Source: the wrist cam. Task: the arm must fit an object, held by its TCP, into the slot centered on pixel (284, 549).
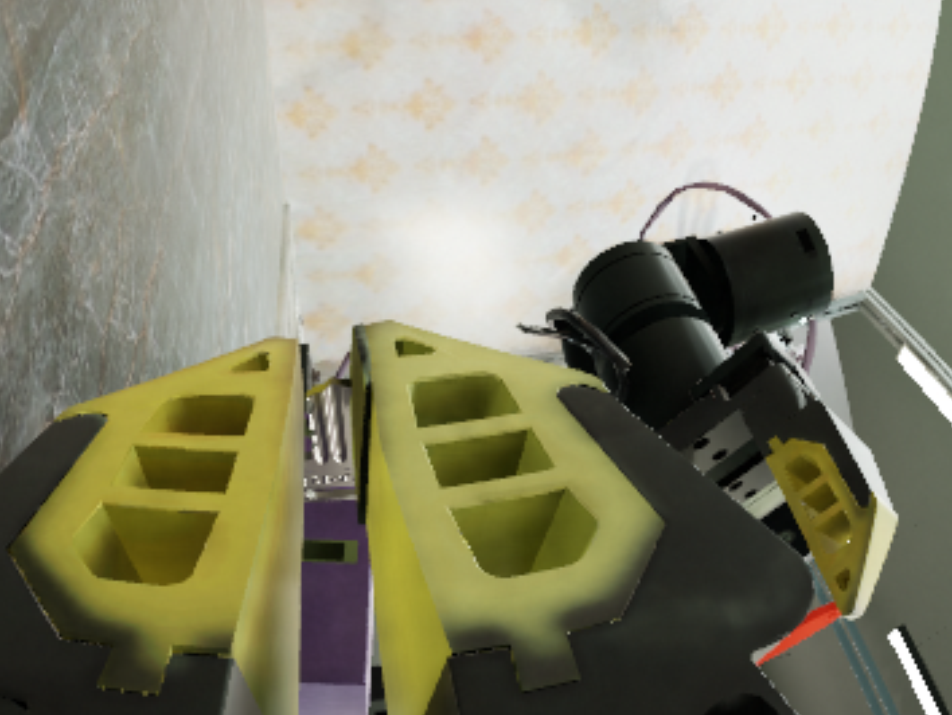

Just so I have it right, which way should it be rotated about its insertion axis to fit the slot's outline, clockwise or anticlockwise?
Clockwise

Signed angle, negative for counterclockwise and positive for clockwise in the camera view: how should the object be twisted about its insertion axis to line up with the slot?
6°

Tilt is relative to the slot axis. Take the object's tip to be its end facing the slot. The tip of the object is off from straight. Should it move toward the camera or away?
toward

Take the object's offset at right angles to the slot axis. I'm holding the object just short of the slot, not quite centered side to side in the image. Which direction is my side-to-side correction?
Leftward.

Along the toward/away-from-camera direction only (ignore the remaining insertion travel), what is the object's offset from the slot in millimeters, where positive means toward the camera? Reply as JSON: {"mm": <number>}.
{"mm": 3}

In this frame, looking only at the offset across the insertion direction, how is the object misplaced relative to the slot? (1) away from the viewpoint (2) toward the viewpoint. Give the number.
2

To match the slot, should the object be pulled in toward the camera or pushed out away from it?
Pushed out
